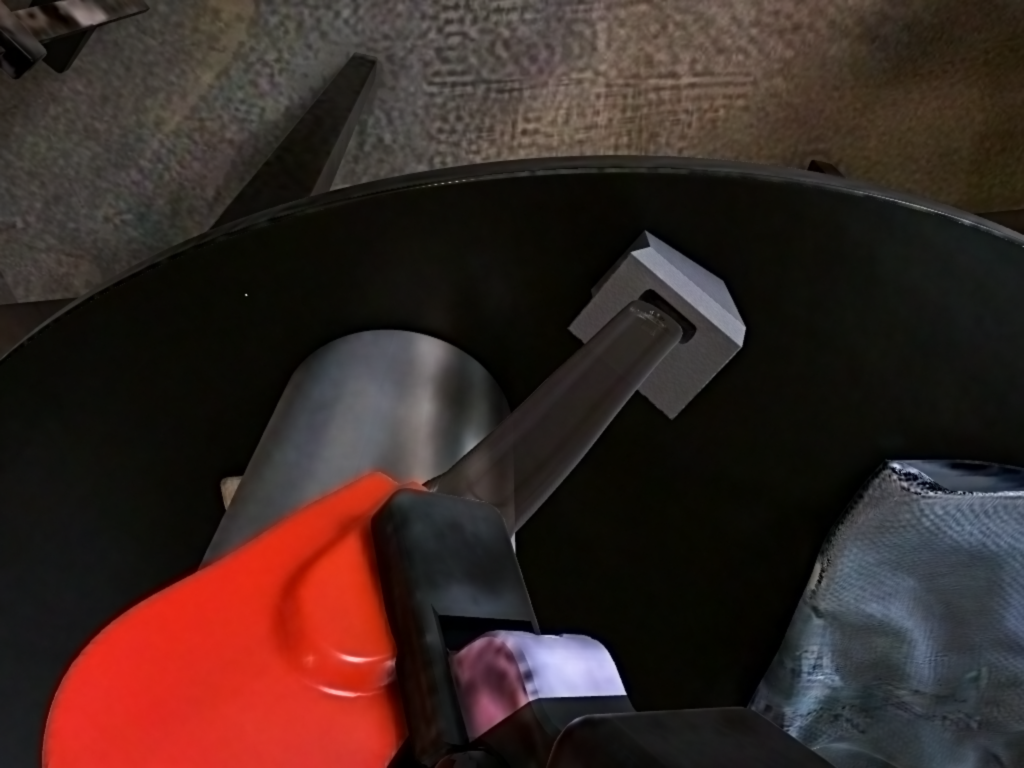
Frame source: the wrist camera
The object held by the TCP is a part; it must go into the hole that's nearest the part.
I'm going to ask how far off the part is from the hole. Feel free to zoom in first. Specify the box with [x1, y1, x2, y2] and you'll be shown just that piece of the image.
[580, 250, 720, 390]
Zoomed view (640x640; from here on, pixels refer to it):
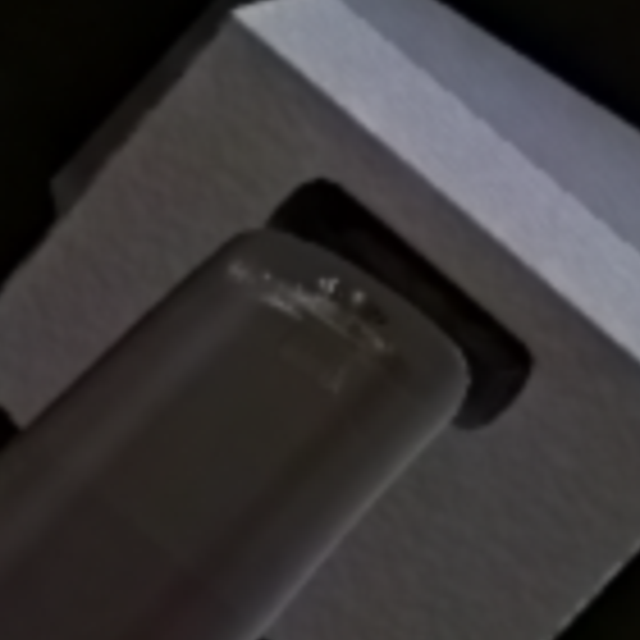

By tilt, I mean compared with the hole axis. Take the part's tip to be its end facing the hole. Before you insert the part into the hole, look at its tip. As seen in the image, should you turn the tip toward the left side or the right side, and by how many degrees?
The left side, 3.7 degrees

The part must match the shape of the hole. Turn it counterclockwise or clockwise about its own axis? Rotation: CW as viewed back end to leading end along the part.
clockwise

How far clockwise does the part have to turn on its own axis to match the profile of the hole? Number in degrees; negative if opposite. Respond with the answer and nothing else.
+7.2

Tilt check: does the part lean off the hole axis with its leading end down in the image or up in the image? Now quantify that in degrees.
up, 4.6°

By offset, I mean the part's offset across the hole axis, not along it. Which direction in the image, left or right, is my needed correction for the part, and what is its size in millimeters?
Right, 2.3 mm

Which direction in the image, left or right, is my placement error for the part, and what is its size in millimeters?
Left, 2.3 mm

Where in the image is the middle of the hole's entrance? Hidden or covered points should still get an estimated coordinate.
(393, 304)

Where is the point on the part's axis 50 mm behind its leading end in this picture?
(212, 457)

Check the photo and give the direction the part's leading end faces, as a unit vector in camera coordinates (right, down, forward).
[0.38, -0.28, 0.88]

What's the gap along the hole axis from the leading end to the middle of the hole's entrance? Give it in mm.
Unclear from nearly end-on: roughly 0 to 27 mm. A look from the side would settle it.

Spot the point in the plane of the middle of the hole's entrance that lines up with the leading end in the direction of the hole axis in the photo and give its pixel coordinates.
(366, 304)

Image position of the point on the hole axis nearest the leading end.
(388, 309)
